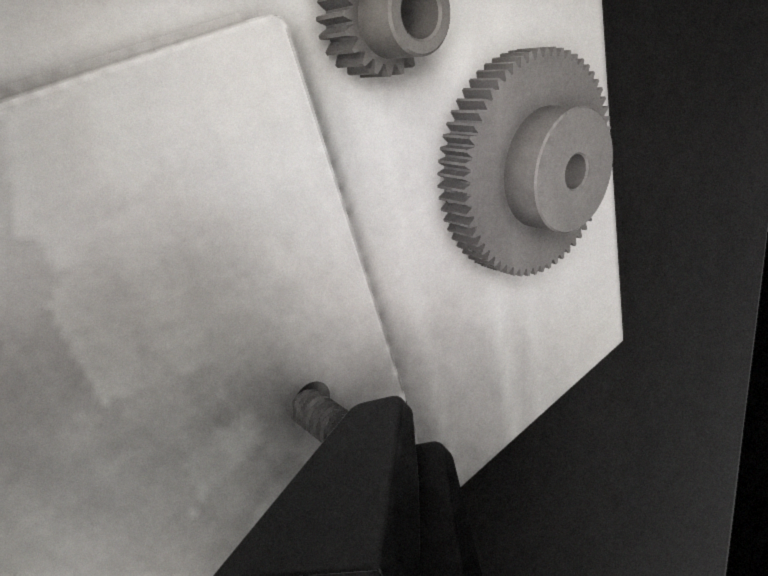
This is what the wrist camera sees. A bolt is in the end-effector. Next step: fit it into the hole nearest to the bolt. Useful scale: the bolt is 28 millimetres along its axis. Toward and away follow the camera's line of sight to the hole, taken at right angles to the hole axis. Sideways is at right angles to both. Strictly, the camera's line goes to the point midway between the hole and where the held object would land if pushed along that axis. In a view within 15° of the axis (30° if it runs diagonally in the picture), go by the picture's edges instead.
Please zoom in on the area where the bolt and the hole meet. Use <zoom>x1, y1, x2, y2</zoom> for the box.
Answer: <zoom>230, 330, 350, 450</zoom>
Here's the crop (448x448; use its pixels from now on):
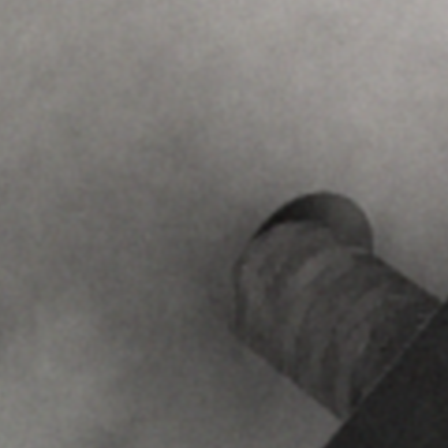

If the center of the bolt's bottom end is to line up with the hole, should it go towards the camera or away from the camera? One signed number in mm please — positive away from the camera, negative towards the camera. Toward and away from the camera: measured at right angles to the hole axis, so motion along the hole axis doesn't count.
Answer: 3

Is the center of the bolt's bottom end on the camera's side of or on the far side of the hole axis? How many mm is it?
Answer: 3 mm to the camera's side
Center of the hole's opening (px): x=308, y=265
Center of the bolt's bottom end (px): x=285, y=282
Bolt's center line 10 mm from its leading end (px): x=383, y=354
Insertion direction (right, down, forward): [-0.60, -0.26, 0.76]
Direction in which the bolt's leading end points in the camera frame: [-0.63, -0.23, 0.74]
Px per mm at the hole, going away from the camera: 12.8
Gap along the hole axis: 3 mm
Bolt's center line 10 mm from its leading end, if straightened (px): x=376, y=360
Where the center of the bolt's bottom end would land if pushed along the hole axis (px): x=257, y=258
